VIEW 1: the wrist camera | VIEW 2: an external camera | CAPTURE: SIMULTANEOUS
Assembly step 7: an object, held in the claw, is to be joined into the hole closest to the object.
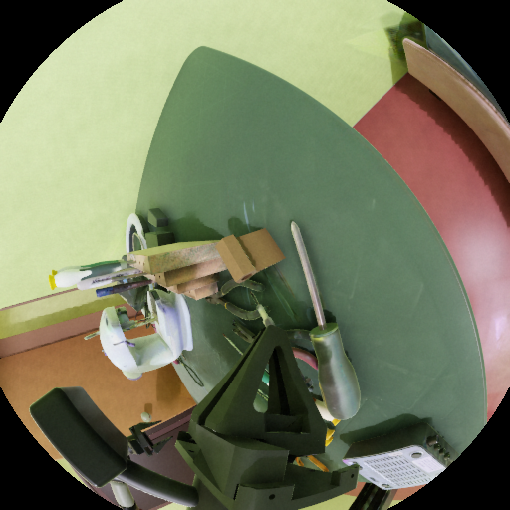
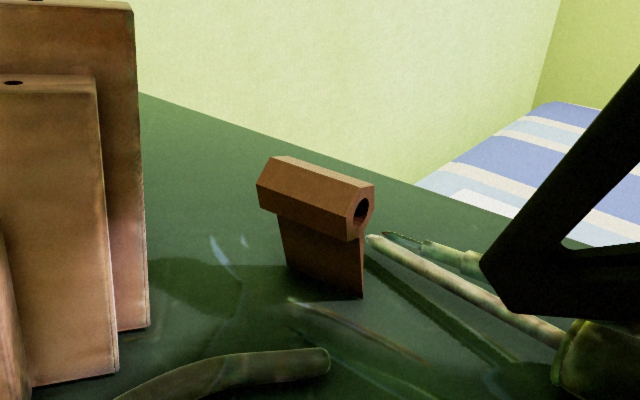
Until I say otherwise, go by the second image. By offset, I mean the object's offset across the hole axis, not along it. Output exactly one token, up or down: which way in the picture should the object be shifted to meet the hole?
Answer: up
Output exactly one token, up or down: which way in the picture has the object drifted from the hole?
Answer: down
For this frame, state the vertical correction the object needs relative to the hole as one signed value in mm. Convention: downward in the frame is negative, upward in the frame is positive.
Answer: +3.0 mm
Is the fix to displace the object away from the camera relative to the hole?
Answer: Yes
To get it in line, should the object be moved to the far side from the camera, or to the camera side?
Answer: To the far side from the camera, 4.3 mm.
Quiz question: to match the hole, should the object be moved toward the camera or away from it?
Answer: Away from it
